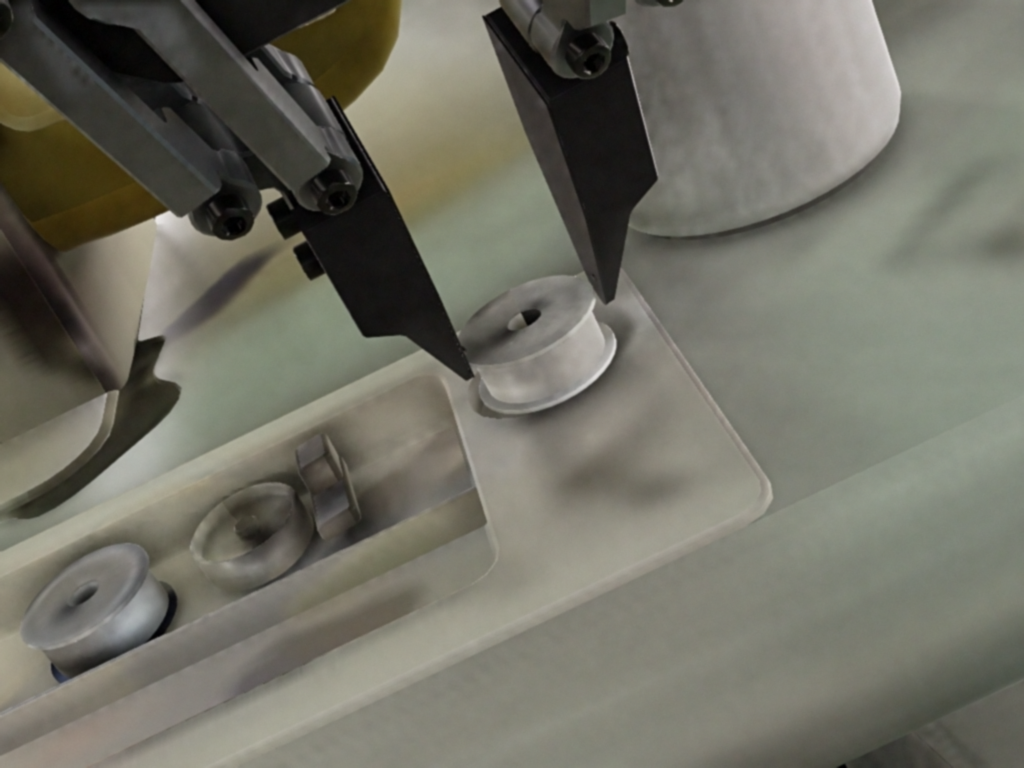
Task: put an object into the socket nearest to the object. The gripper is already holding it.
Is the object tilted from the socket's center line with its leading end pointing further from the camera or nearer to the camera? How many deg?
0°
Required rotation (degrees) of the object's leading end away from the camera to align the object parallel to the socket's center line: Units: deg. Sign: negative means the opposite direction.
0
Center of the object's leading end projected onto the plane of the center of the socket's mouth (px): (551, 375)
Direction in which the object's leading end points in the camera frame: [0.40, 0.78, 0.49]
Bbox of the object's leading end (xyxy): [481, 323, 616, 415]
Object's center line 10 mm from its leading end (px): (525, 321)
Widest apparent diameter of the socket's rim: 156 px
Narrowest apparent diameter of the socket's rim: 75 px
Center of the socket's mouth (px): (537, 369)
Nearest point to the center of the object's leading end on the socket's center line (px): (533, 361)
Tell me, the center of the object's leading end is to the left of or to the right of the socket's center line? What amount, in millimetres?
Right, 1.8 mm
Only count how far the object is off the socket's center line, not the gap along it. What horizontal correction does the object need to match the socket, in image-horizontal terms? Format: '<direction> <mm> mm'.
left 1.8 mm
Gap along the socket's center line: 1.8 mm
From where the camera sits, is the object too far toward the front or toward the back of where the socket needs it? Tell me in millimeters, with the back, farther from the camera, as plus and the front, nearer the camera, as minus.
-4.4 mm
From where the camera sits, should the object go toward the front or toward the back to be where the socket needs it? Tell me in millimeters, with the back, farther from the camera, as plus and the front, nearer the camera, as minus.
+4.4 mm
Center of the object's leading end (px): (548, 367)
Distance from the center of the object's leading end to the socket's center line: 4.8 mm
